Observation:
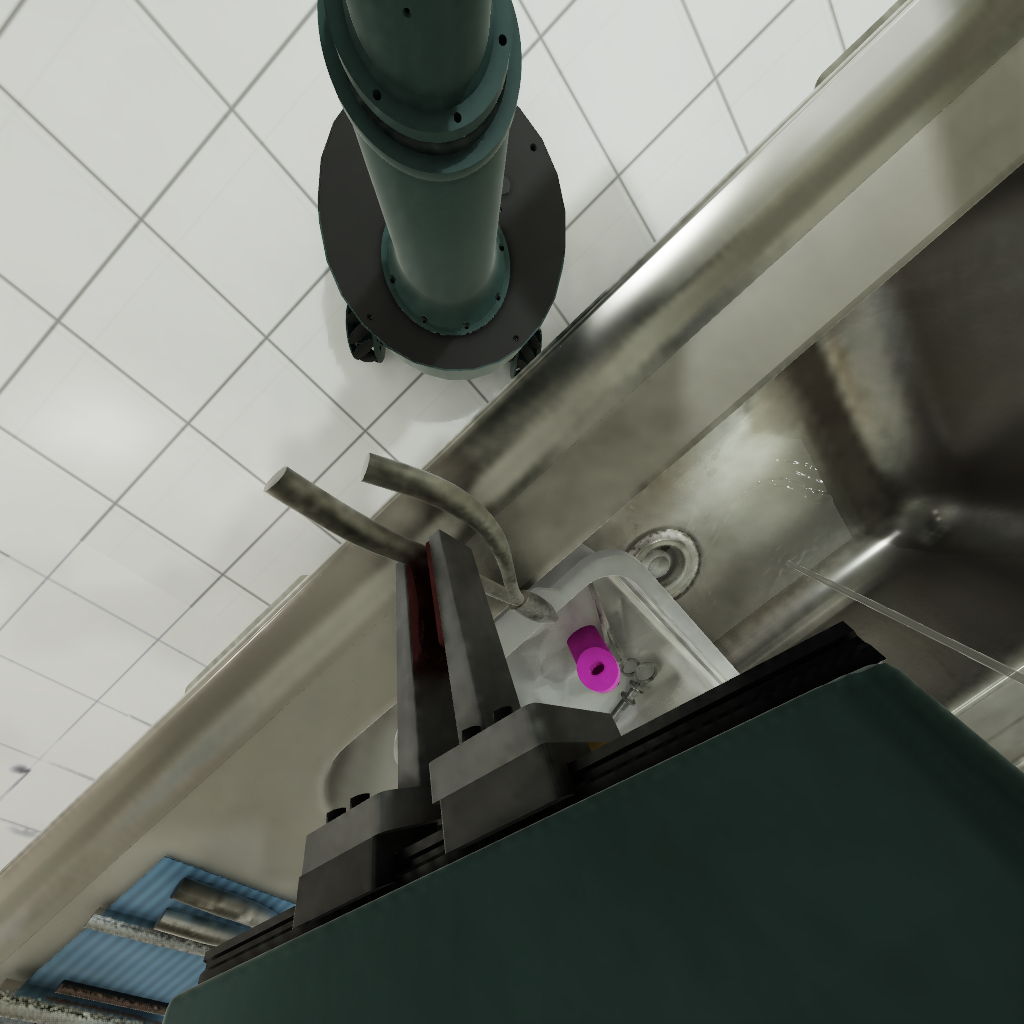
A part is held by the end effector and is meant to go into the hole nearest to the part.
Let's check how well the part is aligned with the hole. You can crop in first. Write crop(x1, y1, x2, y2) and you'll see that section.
crop(490, 550, 650, 710)
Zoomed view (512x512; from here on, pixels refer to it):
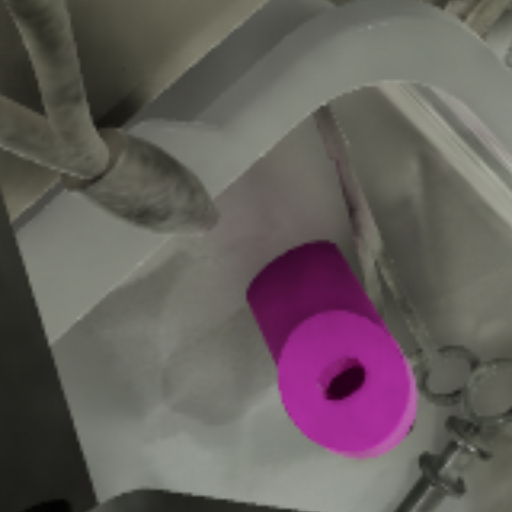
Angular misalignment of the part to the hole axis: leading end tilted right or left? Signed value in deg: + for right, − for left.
+14
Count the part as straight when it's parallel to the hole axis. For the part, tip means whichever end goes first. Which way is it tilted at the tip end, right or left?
right
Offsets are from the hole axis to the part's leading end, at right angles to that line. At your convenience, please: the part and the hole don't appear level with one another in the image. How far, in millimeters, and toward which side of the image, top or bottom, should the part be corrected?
Toward the bottom, 6.0 mm
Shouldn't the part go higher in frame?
No
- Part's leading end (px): x=203, y=220
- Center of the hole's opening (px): x=341, y=378
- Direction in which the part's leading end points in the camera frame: [0.58, 0.49, 0.65]
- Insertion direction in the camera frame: [0.37, 0.52, 0.77]
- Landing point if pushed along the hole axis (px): x=339, y=355
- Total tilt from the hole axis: 14 degrees
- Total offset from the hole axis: 6.0 mm
